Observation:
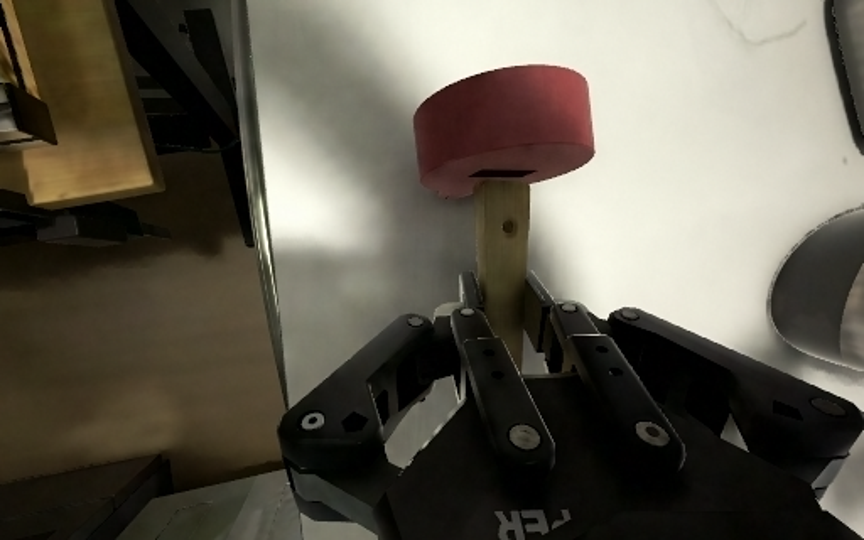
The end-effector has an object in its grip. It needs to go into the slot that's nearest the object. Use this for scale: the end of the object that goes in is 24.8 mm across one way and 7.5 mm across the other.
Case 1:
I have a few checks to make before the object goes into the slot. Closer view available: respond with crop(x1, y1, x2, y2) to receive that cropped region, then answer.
crop(320, 90, 600, 370)
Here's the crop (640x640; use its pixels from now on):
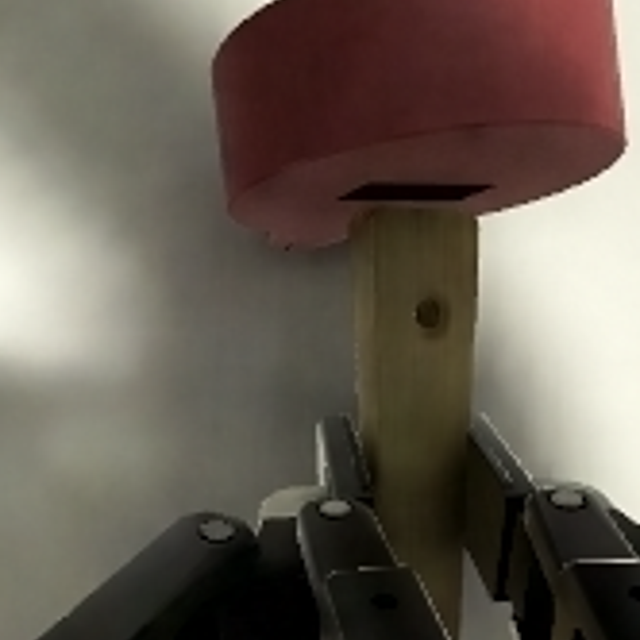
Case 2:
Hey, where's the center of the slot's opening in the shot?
(417,192)
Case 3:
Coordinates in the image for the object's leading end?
(414,209)
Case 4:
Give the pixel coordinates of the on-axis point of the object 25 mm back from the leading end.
(416,345)
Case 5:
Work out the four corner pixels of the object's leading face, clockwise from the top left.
(349,211), (372,204), (477,208), (451,214)
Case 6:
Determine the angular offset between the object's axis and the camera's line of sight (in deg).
82 degrees
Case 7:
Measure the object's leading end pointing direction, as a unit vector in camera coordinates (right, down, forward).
[-0.04, -0.99, -0.10]
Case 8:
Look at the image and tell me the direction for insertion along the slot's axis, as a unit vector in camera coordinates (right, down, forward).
[-0.11, -0.99, -0.02]
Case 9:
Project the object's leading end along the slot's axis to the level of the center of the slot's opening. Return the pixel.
(413,197)
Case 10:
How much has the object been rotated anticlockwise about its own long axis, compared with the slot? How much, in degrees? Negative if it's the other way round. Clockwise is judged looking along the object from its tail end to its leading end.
-1
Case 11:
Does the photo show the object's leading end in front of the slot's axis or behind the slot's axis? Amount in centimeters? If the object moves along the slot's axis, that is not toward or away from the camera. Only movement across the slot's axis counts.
Can't tell exactly from this view: probably between 0.2 cm in front and 1.1 cm behind. A closer look or another angle would help.
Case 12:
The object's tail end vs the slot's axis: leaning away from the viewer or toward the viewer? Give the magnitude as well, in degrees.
away, 4 degrees
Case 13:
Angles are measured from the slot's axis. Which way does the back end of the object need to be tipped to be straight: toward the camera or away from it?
The back end needs to be tipped toward the camera.
